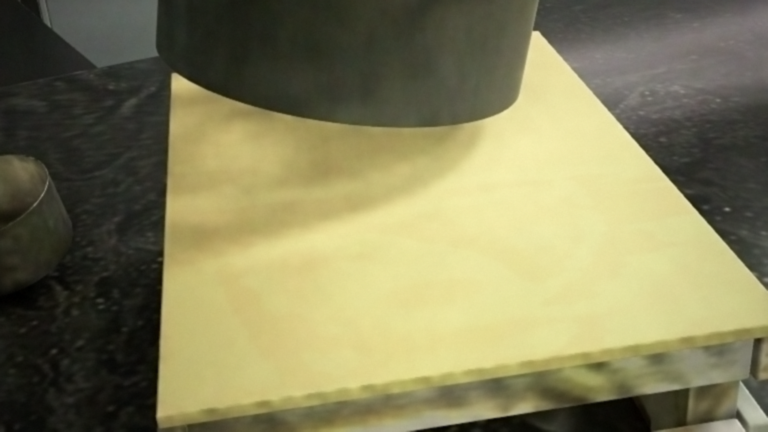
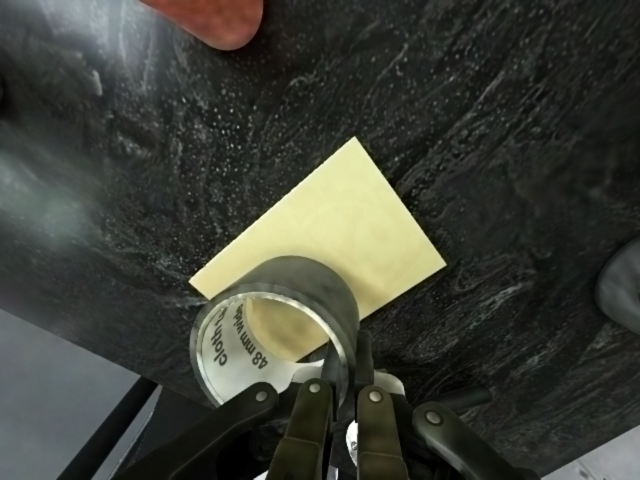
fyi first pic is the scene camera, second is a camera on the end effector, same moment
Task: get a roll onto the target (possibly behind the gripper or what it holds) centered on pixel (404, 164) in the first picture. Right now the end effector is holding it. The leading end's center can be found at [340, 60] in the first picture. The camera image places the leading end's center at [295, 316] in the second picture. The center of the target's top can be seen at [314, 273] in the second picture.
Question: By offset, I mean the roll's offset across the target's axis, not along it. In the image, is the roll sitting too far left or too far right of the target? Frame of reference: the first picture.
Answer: Left
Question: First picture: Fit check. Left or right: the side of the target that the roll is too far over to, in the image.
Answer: Left
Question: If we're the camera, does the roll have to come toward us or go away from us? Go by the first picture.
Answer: toward us
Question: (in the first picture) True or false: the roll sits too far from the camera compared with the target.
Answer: True
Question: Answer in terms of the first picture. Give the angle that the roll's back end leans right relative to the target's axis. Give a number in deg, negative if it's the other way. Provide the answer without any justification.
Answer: 12
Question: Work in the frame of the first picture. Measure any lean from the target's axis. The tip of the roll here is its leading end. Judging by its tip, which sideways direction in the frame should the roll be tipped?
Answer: Right
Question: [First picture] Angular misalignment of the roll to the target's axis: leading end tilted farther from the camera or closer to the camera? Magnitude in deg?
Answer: 4° closer
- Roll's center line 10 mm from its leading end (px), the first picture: [345, 20]
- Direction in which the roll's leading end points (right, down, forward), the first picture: [-0.14, 0.89, 0.42]
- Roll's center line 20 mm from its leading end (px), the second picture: [286, 333]
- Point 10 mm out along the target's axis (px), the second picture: [314, 280]
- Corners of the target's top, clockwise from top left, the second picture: [186, 282], [354, 135], [448, 264], [286, 368]
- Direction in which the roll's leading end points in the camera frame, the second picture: [0.18, -0.20, 0.96]
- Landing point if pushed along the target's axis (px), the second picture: [297, 301]
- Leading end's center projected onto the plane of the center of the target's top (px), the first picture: [346, 126]
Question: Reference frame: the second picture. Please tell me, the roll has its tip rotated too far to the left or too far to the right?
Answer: Too far to the right.
